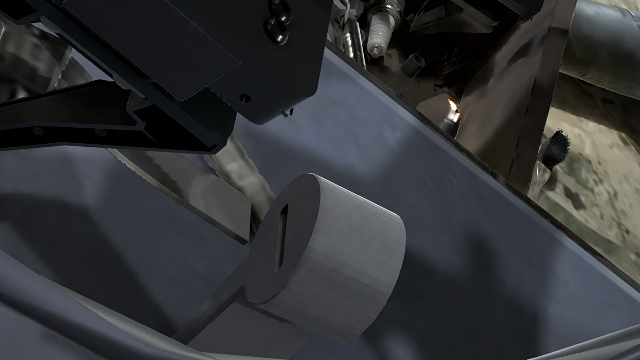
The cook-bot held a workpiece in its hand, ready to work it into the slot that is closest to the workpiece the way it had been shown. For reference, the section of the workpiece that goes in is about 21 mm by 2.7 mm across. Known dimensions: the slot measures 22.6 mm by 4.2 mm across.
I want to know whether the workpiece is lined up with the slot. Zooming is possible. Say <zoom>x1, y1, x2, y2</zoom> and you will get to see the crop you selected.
<zoom>110, 120, 330, 340</zoom>
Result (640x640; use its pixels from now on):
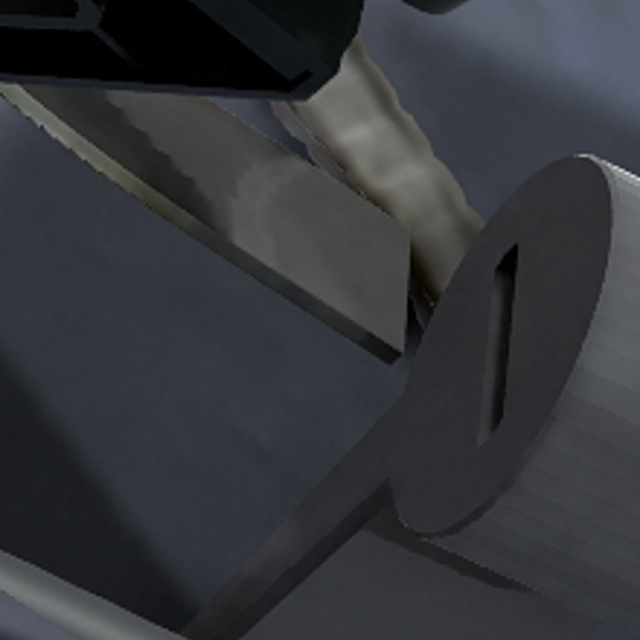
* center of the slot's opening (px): [498, 342]
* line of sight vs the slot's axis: 69°
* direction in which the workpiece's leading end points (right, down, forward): [0.80, 0.47, 0.38]
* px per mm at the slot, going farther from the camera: 4.0
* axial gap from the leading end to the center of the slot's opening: 8.1 mm
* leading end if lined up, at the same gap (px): [423, 306]
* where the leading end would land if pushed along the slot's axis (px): [480, 334]

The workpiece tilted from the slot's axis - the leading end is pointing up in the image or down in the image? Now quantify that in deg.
4° down

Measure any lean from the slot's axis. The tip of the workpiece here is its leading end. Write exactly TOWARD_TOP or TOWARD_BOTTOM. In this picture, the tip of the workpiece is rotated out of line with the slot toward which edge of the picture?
TOWARD_BOTTOM

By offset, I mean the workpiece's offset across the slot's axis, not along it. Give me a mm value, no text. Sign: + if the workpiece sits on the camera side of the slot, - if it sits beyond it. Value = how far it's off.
-4.9

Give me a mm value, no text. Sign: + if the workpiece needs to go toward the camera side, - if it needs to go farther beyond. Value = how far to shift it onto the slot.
4.9

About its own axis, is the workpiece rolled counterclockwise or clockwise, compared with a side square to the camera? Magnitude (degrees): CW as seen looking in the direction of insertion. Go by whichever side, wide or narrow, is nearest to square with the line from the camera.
31° clockwise

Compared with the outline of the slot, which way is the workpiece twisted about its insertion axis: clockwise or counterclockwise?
It's twisted counterclockwise.
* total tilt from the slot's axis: 4°
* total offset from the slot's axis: 4.9 mm
